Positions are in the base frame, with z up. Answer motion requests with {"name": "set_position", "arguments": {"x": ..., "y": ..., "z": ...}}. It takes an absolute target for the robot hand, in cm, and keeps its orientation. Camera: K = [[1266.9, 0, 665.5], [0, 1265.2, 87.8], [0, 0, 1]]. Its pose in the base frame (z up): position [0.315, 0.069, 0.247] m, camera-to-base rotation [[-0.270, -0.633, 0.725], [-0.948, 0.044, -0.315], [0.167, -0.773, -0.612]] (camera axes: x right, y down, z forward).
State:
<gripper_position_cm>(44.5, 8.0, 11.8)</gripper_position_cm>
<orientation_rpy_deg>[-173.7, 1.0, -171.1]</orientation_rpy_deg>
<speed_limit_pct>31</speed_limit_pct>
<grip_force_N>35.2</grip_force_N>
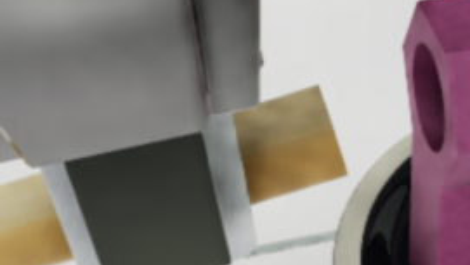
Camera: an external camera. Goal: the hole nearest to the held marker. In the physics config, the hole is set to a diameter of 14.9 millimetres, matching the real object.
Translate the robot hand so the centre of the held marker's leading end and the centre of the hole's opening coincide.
{"name": "set_position", "arguments": {"x": 44.2, "y": 6.8, "z": 12.6}}
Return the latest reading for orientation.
[-173.7, 1.0, -171.1]
